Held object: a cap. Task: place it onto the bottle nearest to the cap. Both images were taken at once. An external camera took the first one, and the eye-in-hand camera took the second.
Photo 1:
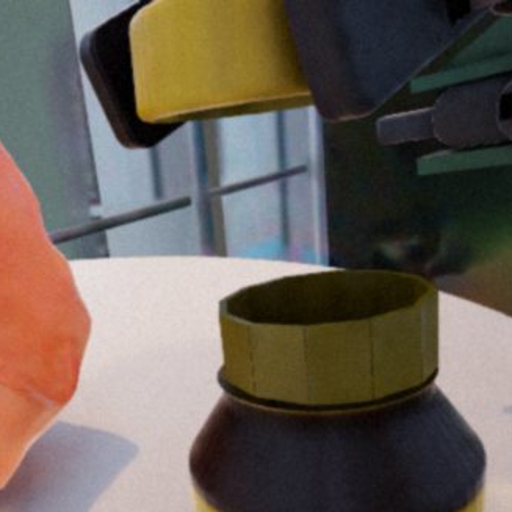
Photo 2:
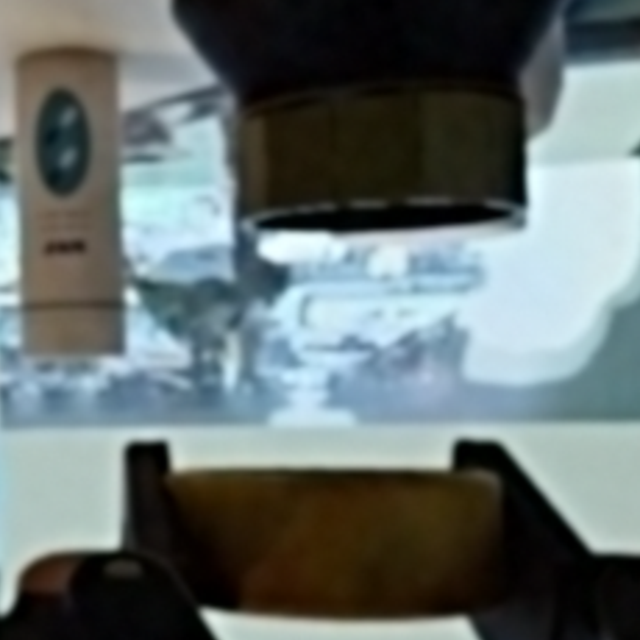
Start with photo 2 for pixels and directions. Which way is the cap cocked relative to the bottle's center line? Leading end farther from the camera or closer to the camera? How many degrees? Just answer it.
4° farther
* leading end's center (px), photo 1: (265, 108)
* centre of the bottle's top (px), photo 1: (321, 294)
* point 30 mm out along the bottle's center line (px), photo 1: (311, 111)
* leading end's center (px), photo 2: (324, 468)
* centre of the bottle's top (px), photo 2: (380, 221)
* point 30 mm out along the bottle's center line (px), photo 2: (391, 456)
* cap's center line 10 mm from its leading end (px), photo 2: (326, 548)
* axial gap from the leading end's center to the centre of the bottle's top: 31.4 mm
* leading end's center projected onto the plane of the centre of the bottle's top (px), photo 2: (314, 224)
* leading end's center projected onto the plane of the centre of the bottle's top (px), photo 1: (278, 292)
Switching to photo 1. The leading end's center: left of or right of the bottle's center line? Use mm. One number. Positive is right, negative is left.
-7.1
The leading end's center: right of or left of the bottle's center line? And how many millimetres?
7.1 mm left
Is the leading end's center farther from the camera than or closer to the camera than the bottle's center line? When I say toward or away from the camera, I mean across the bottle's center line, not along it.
farther
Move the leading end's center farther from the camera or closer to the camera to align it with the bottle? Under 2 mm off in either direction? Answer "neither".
closer
